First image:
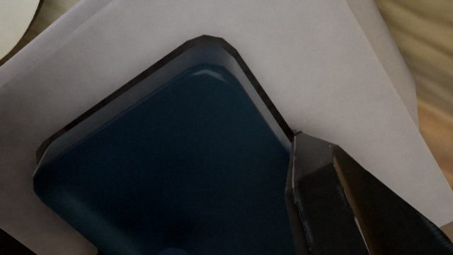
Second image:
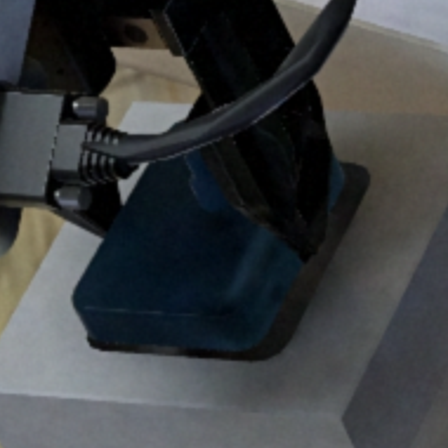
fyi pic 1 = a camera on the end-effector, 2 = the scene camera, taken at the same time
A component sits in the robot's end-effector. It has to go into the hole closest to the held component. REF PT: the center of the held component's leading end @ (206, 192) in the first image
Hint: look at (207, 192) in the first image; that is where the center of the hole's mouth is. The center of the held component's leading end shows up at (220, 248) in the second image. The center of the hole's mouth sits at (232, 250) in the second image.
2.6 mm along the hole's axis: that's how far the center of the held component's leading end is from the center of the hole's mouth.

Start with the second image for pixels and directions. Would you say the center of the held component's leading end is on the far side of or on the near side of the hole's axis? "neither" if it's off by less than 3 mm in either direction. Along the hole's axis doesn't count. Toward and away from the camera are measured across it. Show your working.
The second image: leading end at (220, 248), hole at (232, 250)
The first image: leading end at (206, 192), hole at (207, 192)
Let g be the gap along the axis, d the offset away from the second image's camera, and s the offset to the right in the second image
s ≈ -2.3 mm
In the second image it looks 1.6 mm out along the axis: 0.77 g + 0.64 d = 1.6
In the first image it looks -0.1 mm across the axis (right is positive): 0.97 d - 0.23 s = -0.1
Solving: g = 2.6 mm, d = -0.6 mm
=> neither

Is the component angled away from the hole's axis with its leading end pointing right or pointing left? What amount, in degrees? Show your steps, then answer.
Leading end at (220, 248)
20 mm back along its center line: (187, 185)
If it were straight, that would be at (189, 184)
The difference has a component of 2.4 px left
At about 4.56 px/mm, that's 2.4 / 4.56 = 0.5 mm
Its back end leans asin(0.5 / 20) = 1° that way, so its leading end points right
=> 1° right

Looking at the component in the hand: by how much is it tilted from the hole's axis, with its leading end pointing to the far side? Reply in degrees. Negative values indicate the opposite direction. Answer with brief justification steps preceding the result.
If it were straight, the component would be seen about 51° from end-on
It's seen about 51° from end-on
Its back end leans 51 - 51 = 0°
=> 0

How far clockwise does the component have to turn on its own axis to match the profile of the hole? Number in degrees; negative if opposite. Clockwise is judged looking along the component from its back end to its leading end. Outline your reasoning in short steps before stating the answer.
Across its leading end, its midline runs from (133, 243) to (309, 253)
Matched to the hole, that would run from (132, 244) to (310, 252)
So it's rolled about 1° clockwise
=> -1
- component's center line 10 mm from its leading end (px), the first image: (207, 222)
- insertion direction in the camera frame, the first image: [-0.04, -0.54, 0.84]
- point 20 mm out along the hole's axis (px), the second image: (202, 186)
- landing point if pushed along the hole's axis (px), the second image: (224, 256)
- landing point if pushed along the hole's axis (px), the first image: (206, 184)
